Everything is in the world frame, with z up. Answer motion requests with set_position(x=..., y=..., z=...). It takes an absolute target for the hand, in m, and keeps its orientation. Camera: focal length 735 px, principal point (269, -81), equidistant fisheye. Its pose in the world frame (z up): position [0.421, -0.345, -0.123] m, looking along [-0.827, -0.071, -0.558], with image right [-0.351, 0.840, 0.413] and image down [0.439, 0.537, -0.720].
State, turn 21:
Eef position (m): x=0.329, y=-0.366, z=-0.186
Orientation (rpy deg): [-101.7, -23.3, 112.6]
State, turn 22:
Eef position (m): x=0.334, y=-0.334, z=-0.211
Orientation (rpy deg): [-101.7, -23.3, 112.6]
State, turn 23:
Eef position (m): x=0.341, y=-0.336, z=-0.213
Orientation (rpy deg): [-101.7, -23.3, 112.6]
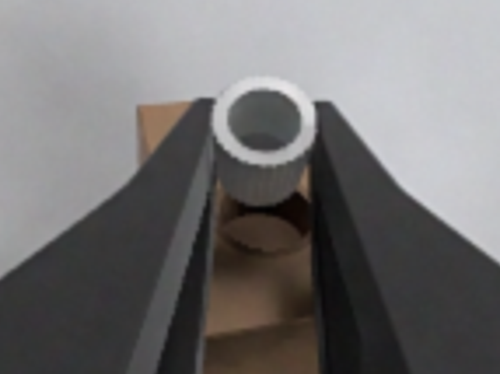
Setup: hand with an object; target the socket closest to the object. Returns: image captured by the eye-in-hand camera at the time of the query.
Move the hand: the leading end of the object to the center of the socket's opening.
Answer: set_position(x=0.341, y=-0.330, z=-0.222)
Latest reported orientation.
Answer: [-101.7, -23.3, 112.6]
